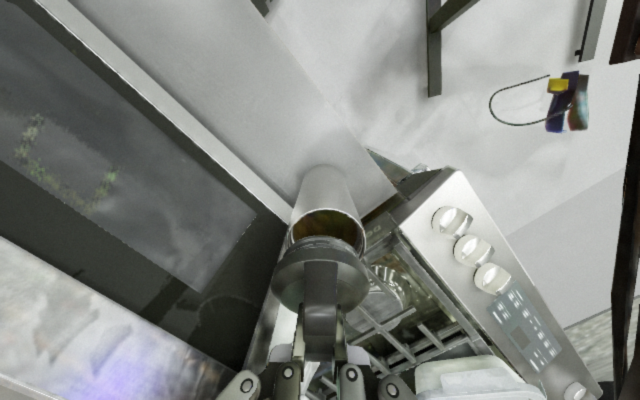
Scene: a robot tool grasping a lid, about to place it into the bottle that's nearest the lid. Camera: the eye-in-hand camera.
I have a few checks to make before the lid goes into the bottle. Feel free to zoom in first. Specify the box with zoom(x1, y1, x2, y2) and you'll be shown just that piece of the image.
zoom(220, 130, 490, 400)
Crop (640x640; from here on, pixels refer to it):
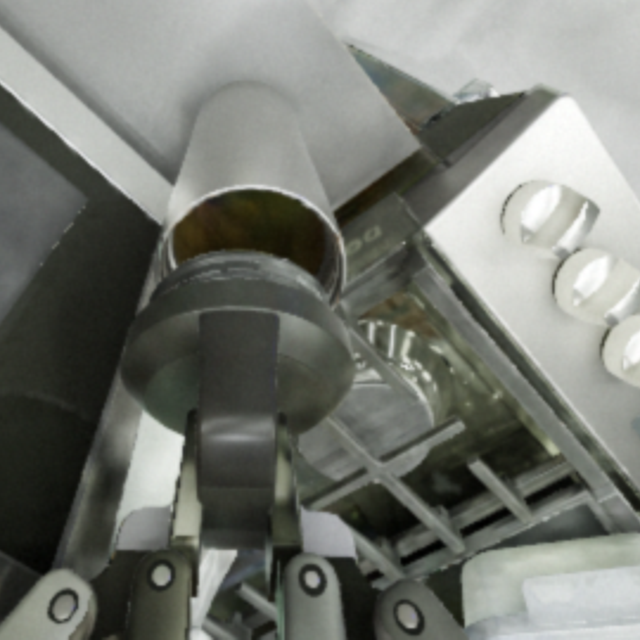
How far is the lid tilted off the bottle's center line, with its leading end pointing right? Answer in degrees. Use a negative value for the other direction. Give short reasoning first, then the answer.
Leading end at (238, 305)
50 mm back along its center line: (236, 450)
If it were straight, that would be at (238, 420)
The difference has a component of 2.3 px left
At about 3.57 px/mm, that's 2.3 / 3.57 = 0.6 mm
Its back end leans asin(0.6 / 50) = 1° that way, so its leading end points right
=> 1
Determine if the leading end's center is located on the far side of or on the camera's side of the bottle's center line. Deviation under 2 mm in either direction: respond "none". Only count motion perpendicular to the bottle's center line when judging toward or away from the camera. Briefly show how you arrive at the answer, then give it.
Leading end at (238, 305), bottle at (250, 273)
Gap along the axis ≈ 9.0 mm
Pushed straight in, it lands at (238, 291)
Its miss has a component of 17.0 px away from the camera
Scale that way ≈ 2.2 px/mm
Offset = 17.0 / 2.2 = 7.7 mm
=> far side
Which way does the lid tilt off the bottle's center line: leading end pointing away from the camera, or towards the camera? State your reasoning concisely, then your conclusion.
If it were straight, the lid would be seen about 37° from end-on
It's seen about 53° from end-on
Its back end leans 53 - 37 = 16° away from the camera, so its leading end points towards the camera
=> towards
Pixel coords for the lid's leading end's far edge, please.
(240, 353)
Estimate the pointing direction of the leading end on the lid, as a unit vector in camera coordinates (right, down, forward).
[0.01, -0.59, 0.80]
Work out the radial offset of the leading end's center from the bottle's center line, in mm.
9.0 mm
